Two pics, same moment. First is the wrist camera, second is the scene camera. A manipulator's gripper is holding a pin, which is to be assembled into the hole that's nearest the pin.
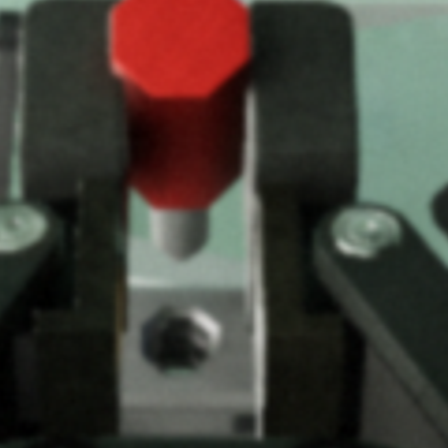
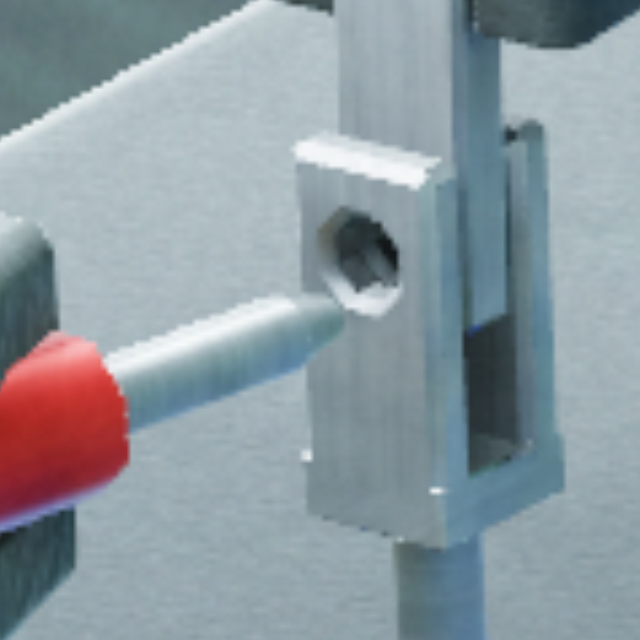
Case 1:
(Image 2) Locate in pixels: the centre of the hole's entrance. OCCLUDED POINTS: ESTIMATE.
[361, 260]

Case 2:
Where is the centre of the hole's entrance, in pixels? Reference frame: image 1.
[179, 341]

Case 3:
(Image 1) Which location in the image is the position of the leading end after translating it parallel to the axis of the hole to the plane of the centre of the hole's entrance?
[179, 291]

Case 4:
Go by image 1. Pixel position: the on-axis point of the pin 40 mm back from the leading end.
[180, 54]

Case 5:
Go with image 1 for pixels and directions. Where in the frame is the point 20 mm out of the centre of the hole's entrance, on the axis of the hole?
[181, 240]

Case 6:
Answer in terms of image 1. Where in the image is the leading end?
[180, 249]

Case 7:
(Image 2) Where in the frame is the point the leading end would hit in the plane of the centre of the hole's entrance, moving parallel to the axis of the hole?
[419, 276]

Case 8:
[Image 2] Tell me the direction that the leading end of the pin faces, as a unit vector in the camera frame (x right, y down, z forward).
[0.73, -0.27, 0.62]

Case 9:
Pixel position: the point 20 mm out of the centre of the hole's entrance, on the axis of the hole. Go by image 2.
[155, 354]

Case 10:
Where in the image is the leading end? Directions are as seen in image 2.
[332, 316]

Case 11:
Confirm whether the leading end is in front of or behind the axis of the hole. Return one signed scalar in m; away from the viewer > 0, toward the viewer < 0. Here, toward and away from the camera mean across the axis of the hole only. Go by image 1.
0.0049

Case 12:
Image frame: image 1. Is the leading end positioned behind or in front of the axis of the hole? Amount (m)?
behind, 0.0049 m

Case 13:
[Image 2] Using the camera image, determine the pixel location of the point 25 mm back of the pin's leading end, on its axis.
[37, 425]

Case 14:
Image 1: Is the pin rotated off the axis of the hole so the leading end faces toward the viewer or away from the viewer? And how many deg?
away, 6°
